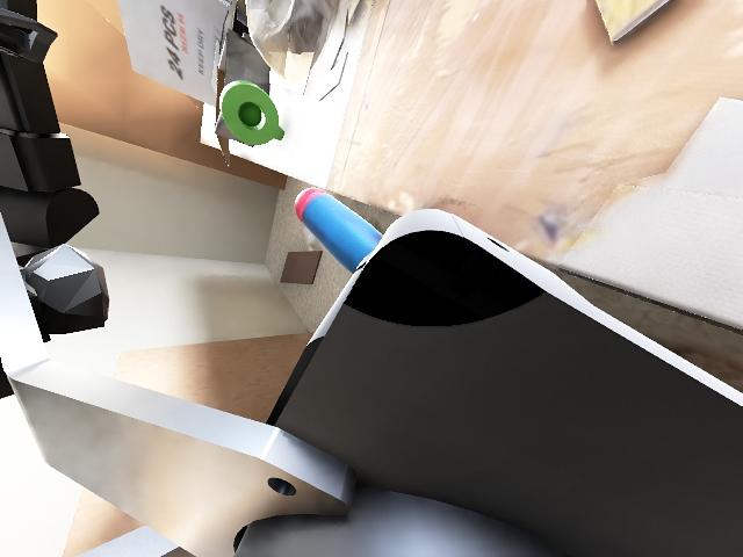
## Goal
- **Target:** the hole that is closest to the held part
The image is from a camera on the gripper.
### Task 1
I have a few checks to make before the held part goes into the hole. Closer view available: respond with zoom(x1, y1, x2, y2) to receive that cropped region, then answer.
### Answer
zoom(170, 40, 430, 300)
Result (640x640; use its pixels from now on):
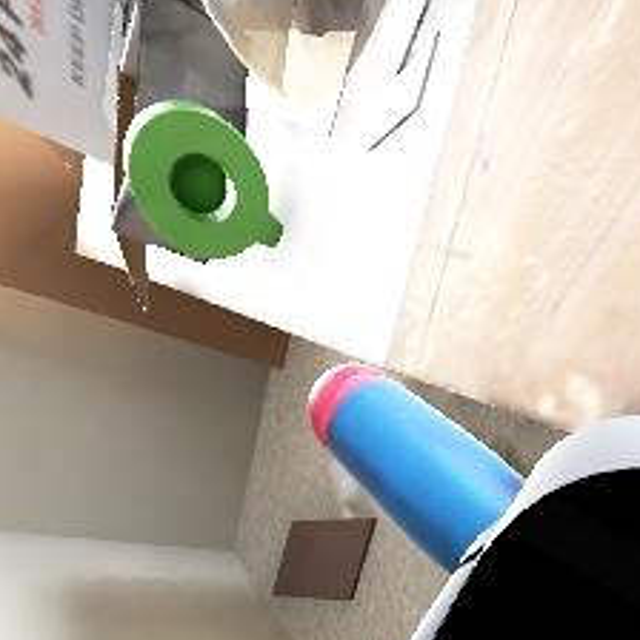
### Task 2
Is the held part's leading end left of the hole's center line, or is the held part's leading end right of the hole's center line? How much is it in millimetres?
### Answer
3.6 mm left
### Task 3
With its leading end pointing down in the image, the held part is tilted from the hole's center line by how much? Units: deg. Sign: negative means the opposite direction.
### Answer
-8
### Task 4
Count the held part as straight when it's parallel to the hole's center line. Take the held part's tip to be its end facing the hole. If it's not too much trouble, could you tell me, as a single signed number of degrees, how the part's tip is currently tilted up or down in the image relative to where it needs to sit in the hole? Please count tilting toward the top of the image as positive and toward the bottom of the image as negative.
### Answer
+8°
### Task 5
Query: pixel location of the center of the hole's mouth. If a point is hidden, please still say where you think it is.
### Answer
(203, 189)
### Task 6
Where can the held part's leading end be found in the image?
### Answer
(340, 398)
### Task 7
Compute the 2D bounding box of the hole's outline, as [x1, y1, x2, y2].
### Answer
[169, 153, 235, 223]
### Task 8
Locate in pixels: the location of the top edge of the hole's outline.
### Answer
(191, 153)
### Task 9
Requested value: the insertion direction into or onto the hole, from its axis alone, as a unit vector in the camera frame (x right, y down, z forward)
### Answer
[-0.47, -0.65, 0.60]
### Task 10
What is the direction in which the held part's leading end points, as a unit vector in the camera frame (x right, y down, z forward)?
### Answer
[-0.67, -0.63, 0.39]
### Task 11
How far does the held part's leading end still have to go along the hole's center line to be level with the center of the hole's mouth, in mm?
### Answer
Hard to tell from nearly end-on: probably 225 to 267 mm. A side view would settle it.
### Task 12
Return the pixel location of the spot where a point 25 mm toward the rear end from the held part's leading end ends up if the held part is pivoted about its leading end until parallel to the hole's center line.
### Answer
(370, 443)
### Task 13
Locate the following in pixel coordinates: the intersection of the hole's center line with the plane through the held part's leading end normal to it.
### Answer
(354, 403)
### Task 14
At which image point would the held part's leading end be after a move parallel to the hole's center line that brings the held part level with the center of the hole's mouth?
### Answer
(194, 185)
